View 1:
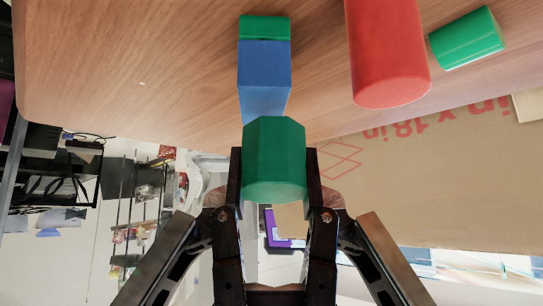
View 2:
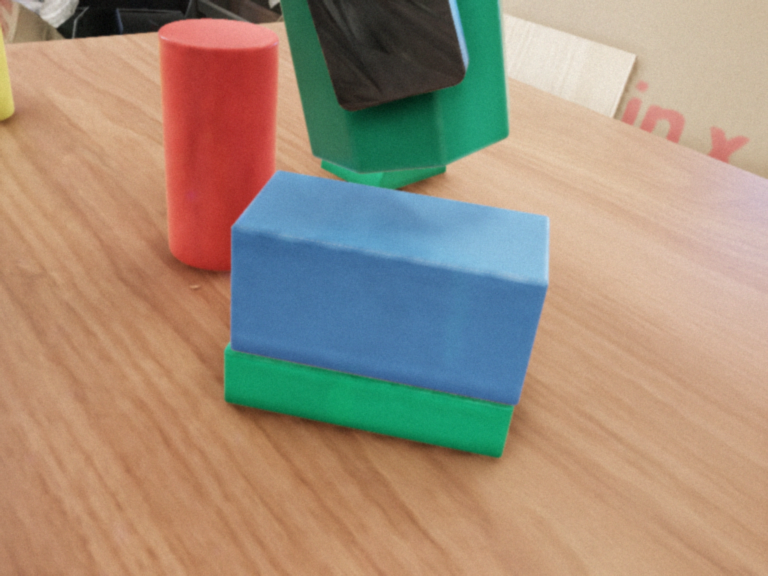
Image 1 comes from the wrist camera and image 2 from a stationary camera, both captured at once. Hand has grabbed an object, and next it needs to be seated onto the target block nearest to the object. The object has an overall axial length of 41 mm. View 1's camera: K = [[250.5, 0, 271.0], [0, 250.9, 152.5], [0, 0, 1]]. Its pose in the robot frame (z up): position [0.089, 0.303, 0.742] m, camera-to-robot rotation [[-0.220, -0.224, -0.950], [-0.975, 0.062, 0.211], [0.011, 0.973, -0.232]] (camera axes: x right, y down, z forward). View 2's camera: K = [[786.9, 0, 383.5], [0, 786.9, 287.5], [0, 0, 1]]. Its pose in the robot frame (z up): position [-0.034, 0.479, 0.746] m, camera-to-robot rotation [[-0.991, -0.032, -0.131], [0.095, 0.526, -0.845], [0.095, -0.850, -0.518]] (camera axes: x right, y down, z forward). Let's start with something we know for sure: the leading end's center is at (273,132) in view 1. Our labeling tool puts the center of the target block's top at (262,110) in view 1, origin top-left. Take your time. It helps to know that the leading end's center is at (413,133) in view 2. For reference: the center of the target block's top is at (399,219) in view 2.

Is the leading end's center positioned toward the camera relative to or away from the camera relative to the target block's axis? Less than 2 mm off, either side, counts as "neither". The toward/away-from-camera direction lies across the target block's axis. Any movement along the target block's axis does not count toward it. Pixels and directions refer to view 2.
away
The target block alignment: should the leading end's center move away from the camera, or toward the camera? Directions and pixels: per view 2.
toward
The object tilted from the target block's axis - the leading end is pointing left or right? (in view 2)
right
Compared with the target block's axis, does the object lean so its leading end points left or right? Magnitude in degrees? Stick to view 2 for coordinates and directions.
14° right
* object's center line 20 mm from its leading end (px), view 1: (273,161)
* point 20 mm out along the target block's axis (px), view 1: (262,139)
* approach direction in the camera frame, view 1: [-0.01, -0.97, 0.23]
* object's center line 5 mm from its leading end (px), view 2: (409,108)
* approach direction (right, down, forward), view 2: [-0.10, 0.85, 0.52]
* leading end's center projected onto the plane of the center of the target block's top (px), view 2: (404,205)
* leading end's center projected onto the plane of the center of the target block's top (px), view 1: (273,110)
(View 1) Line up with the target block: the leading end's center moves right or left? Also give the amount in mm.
6.9 mm left
